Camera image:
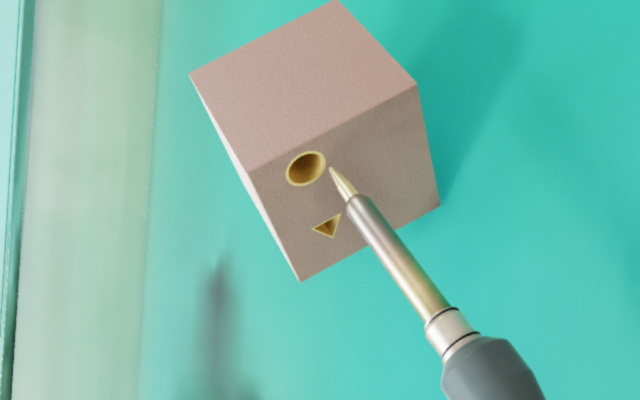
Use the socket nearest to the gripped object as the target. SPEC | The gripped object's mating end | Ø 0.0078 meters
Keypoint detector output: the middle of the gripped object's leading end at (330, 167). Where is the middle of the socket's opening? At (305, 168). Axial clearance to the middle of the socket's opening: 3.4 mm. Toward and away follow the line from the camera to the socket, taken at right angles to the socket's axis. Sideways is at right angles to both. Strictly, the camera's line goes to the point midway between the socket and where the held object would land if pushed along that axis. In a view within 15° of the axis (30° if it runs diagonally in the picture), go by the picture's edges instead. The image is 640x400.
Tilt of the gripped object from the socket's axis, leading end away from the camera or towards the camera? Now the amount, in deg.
Towards, 8°

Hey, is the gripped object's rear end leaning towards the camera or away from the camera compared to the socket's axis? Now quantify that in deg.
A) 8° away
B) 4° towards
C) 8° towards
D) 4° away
A
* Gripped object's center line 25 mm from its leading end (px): (375, 229)
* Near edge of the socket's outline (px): (298, 158)
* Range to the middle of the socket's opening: 21.6 cm
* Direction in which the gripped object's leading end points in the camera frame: [-0.48, -0.69, 0.55]
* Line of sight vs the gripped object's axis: 55°
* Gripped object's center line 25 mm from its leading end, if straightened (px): (370, 224)
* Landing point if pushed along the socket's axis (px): (324, 160)
